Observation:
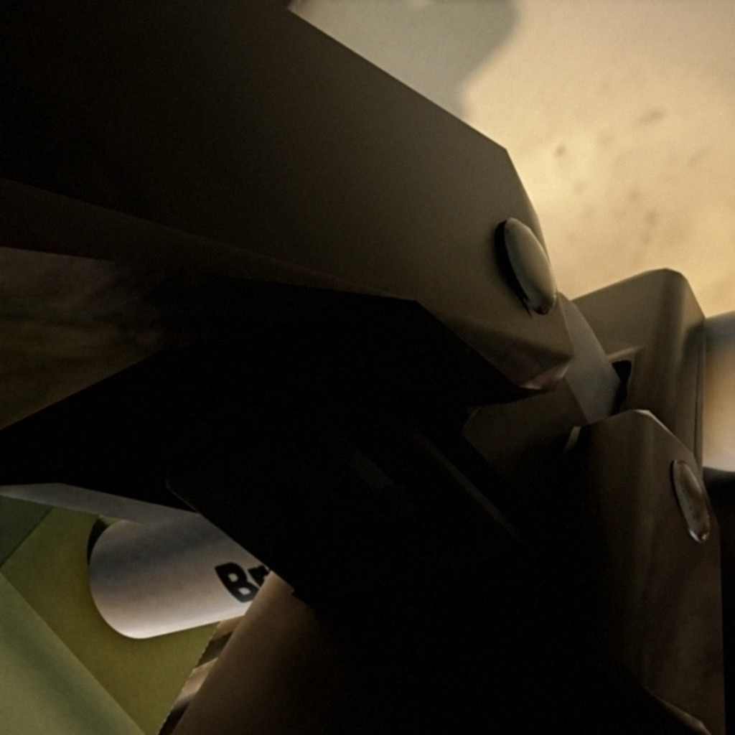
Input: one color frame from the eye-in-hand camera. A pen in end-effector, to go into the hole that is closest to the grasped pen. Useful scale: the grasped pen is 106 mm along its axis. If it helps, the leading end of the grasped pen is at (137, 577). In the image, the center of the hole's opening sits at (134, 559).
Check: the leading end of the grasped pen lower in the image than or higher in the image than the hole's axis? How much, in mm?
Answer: Lower, 2.8 mm

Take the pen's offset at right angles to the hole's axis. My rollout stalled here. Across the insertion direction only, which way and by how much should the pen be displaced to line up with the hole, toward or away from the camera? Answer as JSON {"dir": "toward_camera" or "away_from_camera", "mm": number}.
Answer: {"dir": "away_from_camera", "mm": 8.1}

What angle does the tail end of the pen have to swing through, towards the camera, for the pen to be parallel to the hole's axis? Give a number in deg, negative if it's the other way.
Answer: -1

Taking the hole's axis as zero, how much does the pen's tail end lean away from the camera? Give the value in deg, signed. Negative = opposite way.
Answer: -1

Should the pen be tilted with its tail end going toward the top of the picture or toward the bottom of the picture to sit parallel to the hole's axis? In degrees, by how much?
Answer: 0°
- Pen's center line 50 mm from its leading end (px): (410, 493)
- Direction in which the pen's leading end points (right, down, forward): [-0.80, 0.33, 0.50]
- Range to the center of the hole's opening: 15.3 cm
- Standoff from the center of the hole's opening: 8.3 mm
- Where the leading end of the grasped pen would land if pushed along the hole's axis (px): (101, 588)
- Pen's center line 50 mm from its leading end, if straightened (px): (415, 494)
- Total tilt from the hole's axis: 1°
